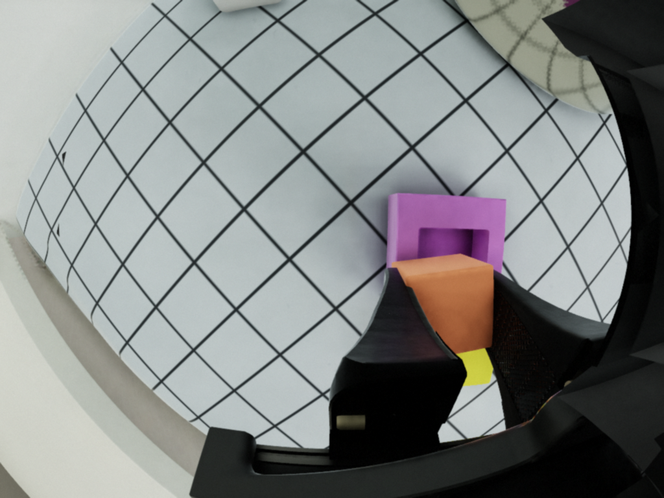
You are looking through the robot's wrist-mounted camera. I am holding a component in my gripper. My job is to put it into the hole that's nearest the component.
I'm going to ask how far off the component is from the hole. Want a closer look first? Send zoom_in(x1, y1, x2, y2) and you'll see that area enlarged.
zoom_in(280, 170, 500, 390)
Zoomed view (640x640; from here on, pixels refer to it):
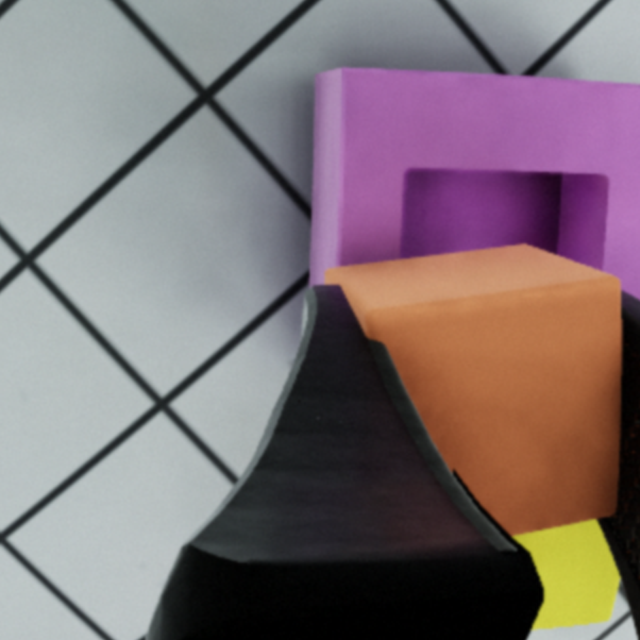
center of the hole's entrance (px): (504,279)
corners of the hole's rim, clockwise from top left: (403,167), (609,174), (590,380), (391,384)
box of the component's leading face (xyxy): [321, 242, 533, 468]
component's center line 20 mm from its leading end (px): (473,393)
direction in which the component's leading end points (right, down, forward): [0.03, -0.11, 0.99]
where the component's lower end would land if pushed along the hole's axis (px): (432,355)

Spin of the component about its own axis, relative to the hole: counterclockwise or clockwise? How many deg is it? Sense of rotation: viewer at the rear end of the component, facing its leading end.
counterclockwise, 7 degrees

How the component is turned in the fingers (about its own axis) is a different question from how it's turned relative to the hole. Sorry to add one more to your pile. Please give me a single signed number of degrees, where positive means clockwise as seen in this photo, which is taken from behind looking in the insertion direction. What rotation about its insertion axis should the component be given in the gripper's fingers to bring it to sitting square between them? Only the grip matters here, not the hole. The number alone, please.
6

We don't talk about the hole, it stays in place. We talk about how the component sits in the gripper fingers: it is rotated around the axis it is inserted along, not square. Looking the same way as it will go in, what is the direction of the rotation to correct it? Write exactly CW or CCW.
CW

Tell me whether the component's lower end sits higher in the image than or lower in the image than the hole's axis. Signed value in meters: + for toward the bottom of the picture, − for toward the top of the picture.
0.013

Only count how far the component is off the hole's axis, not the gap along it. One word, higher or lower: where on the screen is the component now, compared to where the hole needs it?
lower

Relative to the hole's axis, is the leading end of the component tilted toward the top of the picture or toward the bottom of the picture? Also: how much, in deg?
down, 1 degree
